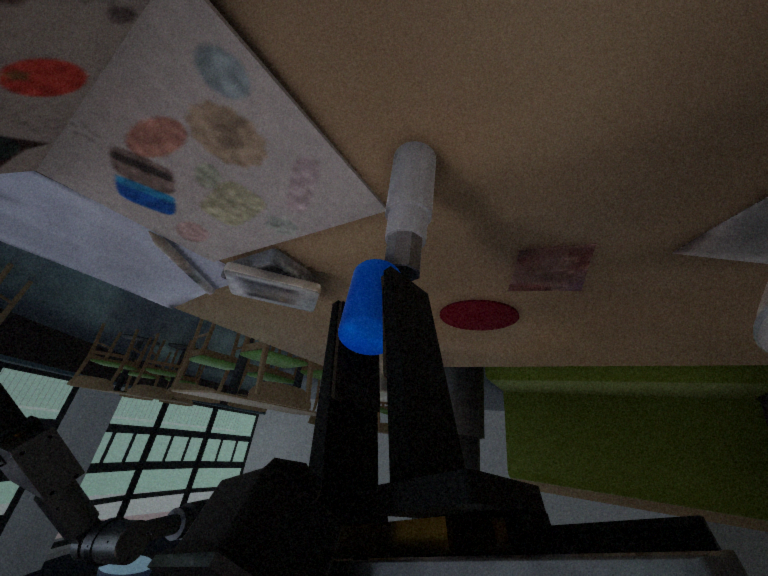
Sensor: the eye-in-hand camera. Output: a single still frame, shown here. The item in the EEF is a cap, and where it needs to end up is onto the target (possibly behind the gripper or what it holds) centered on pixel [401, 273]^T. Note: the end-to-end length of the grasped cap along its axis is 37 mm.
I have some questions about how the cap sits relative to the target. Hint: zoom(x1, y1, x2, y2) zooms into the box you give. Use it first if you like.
zoom(300, 220, 450, 370)
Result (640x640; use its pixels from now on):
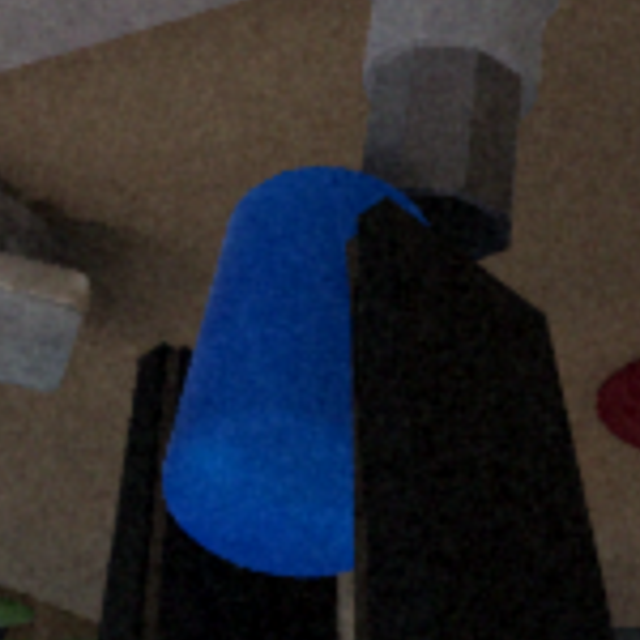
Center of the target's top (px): x=433, y=228
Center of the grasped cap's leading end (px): x=331, y=249
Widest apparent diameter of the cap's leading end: 210 px
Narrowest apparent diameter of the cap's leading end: 158 px
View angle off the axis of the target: 61°
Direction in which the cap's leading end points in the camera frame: [0.10, -0.67, 0.74]
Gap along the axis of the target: 0.0048 m
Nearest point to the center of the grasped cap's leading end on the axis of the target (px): x=429, y=264
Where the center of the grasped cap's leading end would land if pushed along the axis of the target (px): x=336, y=213
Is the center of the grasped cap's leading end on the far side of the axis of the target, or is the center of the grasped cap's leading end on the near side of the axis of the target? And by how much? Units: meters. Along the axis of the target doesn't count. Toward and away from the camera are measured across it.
0.0005 m to the near side
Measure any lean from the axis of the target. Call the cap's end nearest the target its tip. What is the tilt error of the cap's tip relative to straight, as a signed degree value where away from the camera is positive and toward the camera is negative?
+21°
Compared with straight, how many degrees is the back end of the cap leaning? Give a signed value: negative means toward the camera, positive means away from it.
-21°
